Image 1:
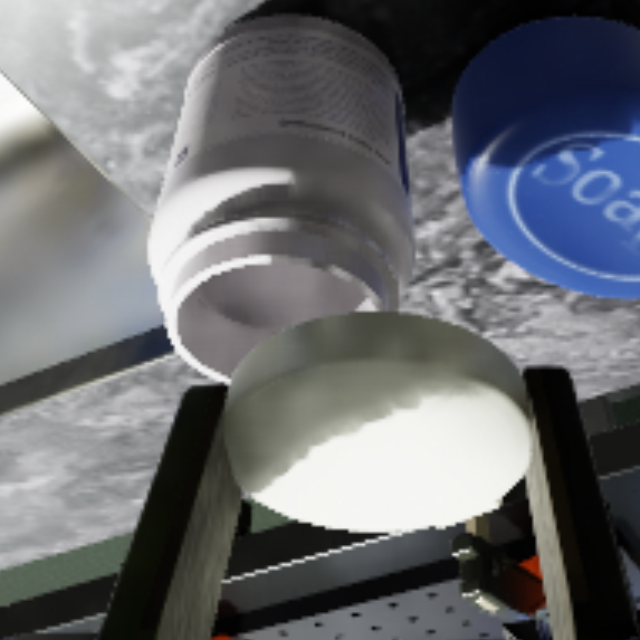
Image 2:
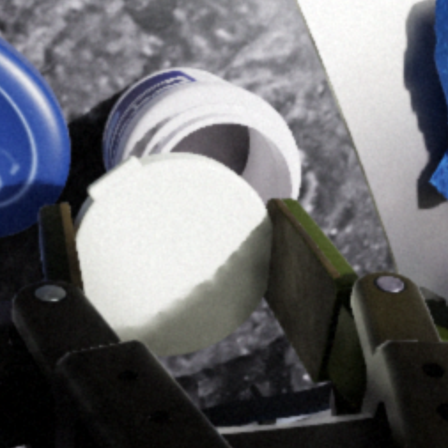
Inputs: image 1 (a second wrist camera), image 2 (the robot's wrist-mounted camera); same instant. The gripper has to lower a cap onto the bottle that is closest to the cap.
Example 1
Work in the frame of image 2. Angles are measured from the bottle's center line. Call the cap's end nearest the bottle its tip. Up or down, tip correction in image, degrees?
Down 2.2°

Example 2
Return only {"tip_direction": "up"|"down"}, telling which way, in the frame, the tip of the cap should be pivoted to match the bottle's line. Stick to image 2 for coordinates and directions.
{"tip_direction": "down"}

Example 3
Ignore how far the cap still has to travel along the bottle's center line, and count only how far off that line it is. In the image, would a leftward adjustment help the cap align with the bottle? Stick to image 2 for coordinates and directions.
No

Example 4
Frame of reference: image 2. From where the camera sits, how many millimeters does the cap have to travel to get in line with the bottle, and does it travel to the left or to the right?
16.3 mm, to the right

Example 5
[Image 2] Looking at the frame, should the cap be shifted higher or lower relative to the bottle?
Higher

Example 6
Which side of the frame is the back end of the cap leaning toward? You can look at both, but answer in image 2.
Right

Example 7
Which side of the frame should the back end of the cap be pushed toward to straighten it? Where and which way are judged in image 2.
Left
